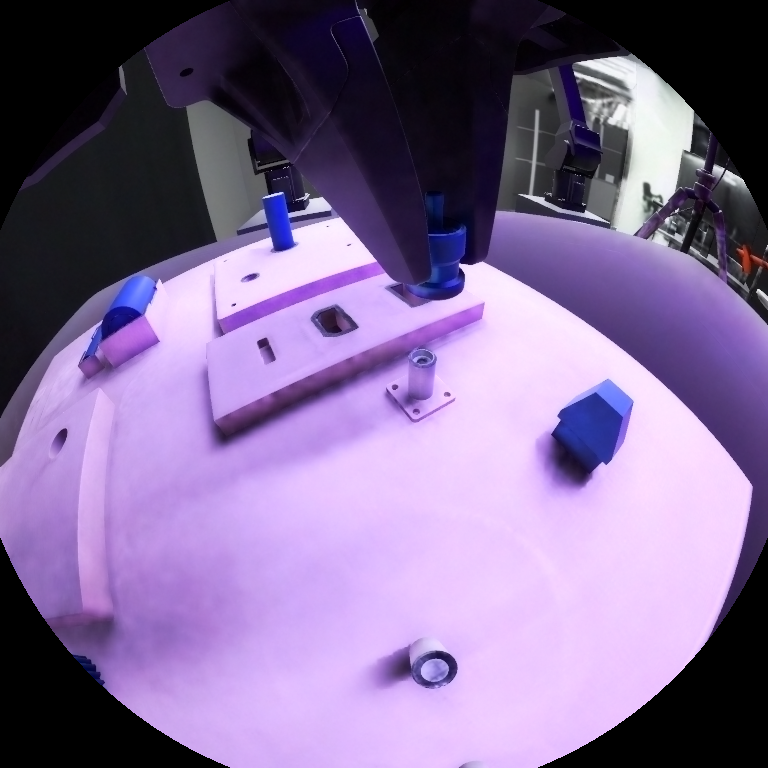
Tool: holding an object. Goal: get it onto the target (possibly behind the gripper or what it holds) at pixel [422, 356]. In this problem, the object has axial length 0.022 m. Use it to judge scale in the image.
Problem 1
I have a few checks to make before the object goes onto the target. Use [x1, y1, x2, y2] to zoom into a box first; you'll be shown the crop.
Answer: [320, 170, 580, 430]
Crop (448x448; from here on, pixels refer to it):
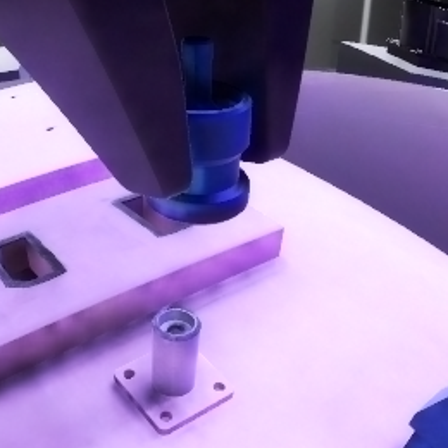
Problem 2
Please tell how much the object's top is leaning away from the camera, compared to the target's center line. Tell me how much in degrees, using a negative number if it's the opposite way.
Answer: -5
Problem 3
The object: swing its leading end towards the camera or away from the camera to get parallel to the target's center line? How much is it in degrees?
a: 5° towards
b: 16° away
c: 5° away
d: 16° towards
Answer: a
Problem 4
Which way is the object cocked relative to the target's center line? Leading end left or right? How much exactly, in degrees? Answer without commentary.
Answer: right, 1°
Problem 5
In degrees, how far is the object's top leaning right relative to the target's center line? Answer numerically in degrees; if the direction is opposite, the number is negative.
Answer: -1
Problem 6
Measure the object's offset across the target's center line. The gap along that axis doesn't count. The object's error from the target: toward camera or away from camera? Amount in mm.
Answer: Toward camera, 2.4 mm.
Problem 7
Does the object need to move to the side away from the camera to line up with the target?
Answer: Yes
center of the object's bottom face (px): (197, 197)
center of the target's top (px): (176, 321)
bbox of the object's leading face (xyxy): [146, 172, 248, 227]
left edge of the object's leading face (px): (145, 196)
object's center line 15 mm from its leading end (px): (197, 93)
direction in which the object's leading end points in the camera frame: [0.10, 0.61, 0.79]
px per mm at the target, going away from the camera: 4.0
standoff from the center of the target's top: 24.8 mm
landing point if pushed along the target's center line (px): (189, 332)
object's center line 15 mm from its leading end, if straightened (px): (200, 89)
